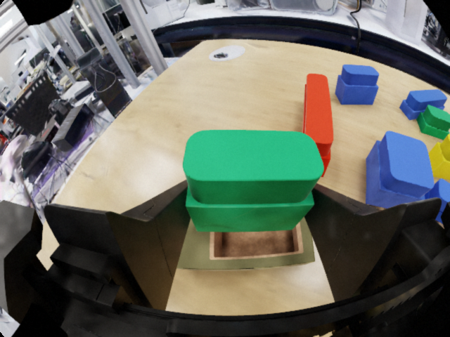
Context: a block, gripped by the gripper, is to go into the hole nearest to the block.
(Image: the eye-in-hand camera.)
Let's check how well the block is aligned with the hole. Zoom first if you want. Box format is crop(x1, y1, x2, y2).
crop(160, 120, 320, 280)
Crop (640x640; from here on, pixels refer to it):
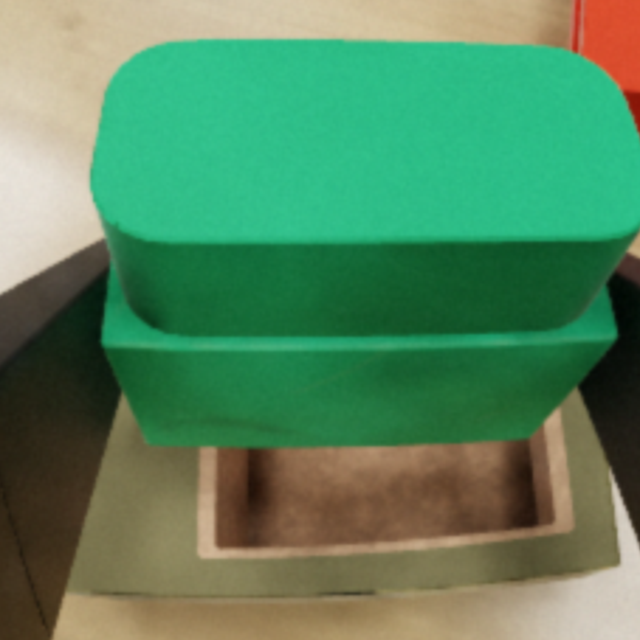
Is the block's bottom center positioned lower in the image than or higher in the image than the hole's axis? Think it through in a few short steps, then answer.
Bottom at (339,359), hole at (378,454)
Gap along the axis ≈ 33.2 mm
Pushed straight in, it lands at (360,410)
Its miss has a component of 45.4 px up in the image
Scale that way ≈ 4.66 px/mm
Offset = 45.4 / 4.66 = 9.7 mm
So: Higher
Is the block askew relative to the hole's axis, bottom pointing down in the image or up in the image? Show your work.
Bottom at (339,359)
50 mm back along its center line: (373,176)
If it were straight, that would be at (278,210)
The difference has a component of 29.5 px up in the image
At about 7.57 px/mm, that's 29.5 / 7.57 = 3.9 mm
Its rear end leans asin(3.9 / 50) = 4° that way, so its bottom points down in the image
So: Down
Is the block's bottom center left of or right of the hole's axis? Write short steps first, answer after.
Bottom at (339,359), hole at (378,454)
Gap along the axis ≈ 33.2 mm
Pushed straight in, it lands at (360,410)
Its miss has a component of 15.6 px left
Scale that way ≈ 4.88 px/mm
Offset = 15.6 / 4.88 = 3.2 mm
So: Left
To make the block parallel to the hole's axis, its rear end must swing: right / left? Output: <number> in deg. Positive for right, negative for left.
-12
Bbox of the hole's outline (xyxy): [214, 353, 555, 549]
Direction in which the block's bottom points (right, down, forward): [0.01, 0.60, 0.80]
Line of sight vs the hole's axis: 13°
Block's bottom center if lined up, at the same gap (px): (361,413)
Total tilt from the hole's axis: 13°
